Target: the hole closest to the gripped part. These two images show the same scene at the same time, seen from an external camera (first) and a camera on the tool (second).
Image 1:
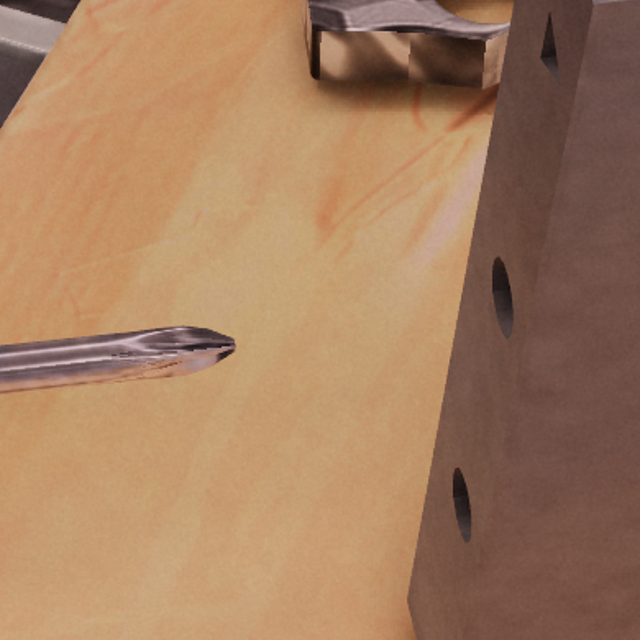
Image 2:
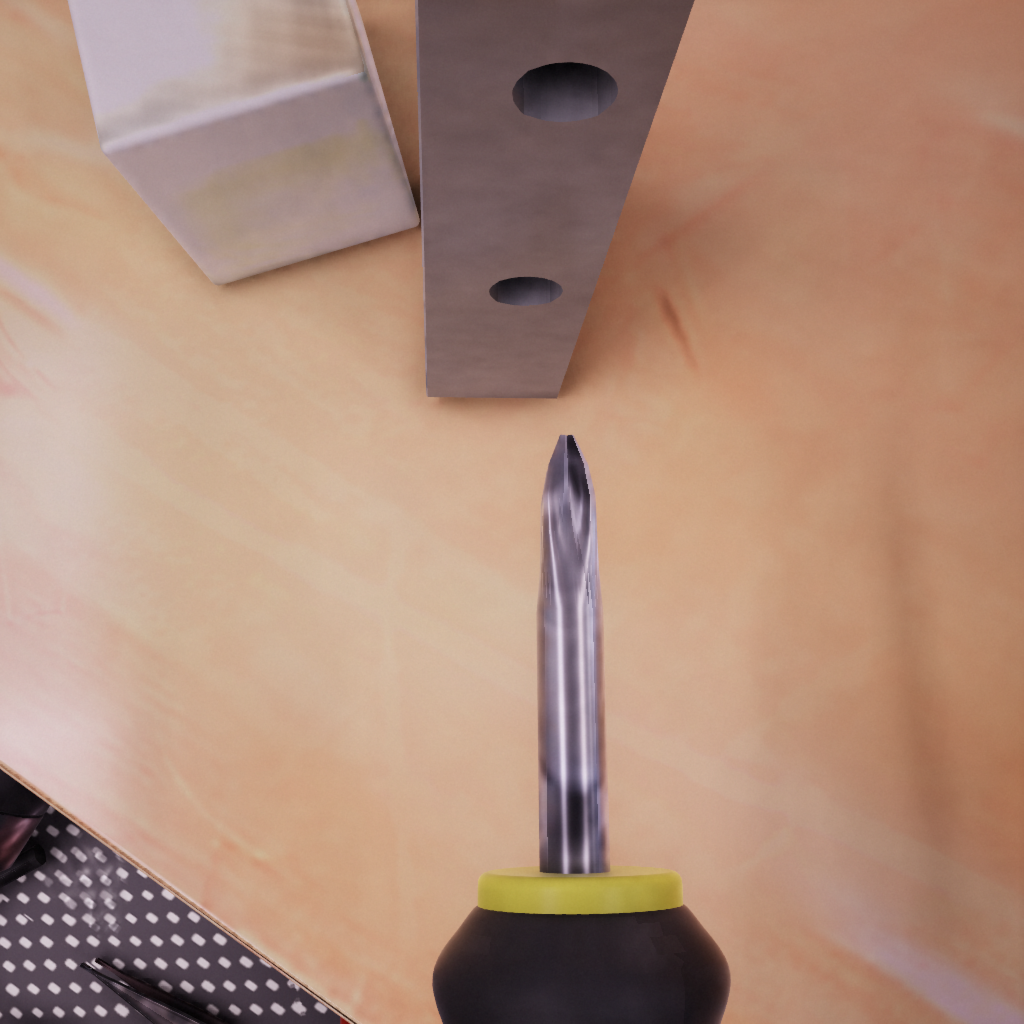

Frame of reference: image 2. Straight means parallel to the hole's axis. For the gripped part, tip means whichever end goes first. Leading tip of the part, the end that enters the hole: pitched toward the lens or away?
Away
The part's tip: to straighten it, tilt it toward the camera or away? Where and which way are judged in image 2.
Toward, by 2°.
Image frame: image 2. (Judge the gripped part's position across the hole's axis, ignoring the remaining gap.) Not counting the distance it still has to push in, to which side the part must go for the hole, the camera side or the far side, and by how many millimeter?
To the camera side, 2.7 mm.
